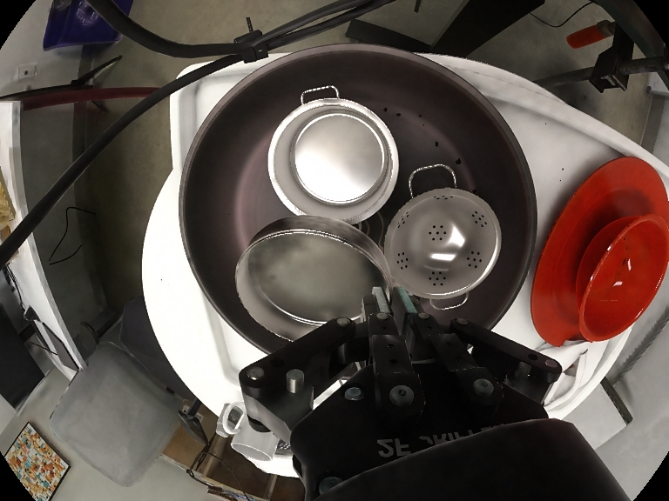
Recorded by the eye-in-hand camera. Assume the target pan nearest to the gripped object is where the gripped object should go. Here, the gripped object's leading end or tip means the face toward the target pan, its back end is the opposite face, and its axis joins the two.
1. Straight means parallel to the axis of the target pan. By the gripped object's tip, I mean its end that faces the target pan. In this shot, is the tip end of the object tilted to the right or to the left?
It's tilted to the left.

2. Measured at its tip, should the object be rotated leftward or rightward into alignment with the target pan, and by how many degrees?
Rightward, 5°

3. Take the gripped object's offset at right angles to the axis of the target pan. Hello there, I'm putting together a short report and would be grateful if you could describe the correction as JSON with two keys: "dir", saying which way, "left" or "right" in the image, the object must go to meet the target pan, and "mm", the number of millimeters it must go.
{"dir": "right", "mm": 16}

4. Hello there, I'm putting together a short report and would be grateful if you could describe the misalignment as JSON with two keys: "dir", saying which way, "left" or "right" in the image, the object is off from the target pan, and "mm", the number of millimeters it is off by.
{"dir": "left", "mm": 16}

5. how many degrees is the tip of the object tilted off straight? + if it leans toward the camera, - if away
+7°

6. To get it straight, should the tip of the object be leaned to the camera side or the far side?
Lean it 7° to the far side.
